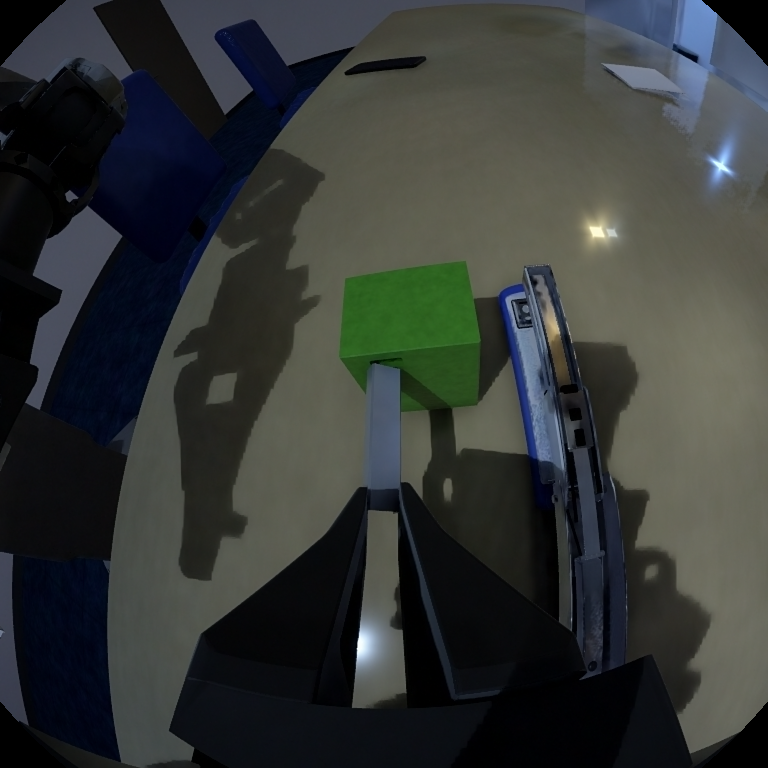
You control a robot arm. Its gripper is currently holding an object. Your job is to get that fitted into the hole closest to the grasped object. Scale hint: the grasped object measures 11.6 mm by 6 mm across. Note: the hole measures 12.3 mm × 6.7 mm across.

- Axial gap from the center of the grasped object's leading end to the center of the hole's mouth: 1 mm
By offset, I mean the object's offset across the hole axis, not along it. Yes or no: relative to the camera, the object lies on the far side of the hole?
Yes
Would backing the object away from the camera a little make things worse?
Yes
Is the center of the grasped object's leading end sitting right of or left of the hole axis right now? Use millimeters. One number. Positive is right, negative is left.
-1
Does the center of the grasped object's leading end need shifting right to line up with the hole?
Yes
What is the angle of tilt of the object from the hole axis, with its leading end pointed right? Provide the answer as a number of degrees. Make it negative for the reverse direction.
1
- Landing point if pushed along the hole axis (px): (384, 367)
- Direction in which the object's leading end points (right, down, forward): [0.02, -0.88, 0.47]
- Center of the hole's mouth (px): (387, 363)
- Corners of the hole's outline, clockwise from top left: (368, 361), (401, 357), (404, 365), (373, 369)
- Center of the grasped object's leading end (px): (384, 369)
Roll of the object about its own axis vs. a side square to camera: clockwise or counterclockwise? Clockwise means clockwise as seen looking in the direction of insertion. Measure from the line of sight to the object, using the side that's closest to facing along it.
Clockwise
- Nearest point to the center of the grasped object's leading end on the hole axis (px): (387, 366)
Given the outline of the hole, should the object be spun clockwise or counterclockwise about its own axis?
Counterclockwise
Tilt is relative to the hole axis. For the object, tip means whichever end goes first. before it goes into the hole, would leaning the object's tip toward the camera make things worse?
no
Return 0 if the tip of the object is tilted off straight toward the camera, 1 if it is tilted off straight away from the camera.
1
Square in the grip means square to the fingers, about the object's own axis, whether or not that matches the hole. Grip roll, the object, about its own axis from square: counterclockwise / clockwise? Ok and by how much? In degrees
22 degrees clockwise
